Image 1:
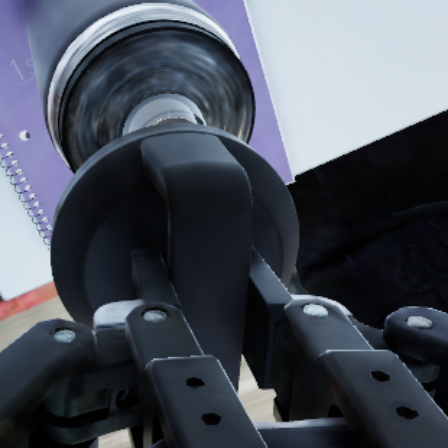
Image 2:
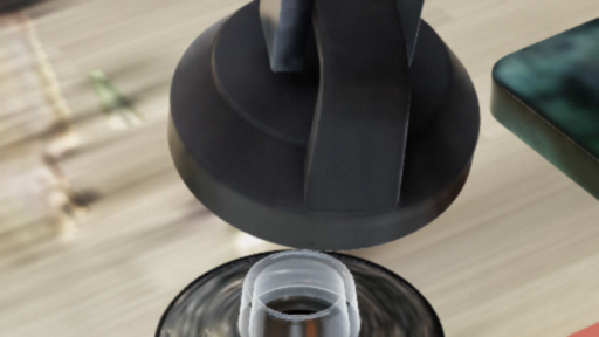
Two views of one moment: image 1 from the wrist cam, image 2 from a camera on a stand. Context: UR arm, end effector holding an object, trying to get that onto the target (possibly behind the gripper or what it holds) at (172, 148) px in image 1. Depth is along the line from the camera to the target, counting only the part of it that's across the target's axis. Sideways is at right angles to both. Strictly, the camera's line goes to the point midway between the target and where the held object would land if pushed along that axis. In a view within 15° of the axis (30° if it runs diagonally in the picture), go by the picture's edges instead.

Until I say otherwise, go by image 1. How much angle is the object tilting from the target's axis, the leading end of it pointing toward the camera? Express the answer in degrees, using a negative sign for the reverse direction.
-10.9
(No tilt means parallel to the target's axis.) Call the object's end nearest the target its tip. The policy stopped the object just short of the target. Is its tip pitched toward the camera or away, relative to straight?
Its tip is pitched away from the camera.
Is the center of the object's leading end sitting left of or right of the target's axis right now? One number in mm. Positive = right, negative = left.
-15.4
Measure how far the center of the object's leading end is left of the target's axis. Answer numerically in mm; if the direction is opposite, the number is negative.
15.4
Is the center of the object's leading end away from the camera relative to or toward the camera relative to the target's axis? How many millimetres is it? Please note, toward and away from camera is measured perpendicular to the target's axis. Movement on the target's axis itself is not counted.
away, 11.0 mm
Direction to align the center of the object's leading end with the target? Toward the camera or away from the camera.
toward
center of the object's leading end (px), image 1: (168, 238)
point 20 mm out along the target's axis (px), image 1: (187, 173)
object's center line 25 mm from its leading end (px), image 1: (184, 271)
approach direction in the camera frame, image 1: [-0.12, -0.52, 0.85]
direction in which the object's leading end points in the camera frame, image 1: [-0.05, -0.36, 0.93]
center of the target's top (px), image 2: (298, 283)
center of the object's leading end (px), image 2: (320, 136)
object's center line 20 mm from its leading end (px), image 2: (328, 78)
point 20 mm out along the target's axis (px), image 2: (297, 221)
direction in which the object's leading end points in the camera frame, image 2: [-0.09, 0.69, 0.72]
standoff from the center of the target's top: 32.8 mm
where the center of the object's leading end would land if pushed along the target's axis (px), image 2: (320, 238)
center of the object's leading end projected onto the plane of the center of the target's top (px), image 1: (147, 191)
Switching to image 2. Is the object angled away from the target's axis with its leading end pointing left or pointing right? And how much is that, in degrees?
left, 5.6°
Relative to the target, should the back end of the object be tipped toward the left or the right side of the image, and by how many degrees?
Toward the left side, 5.6 degrees
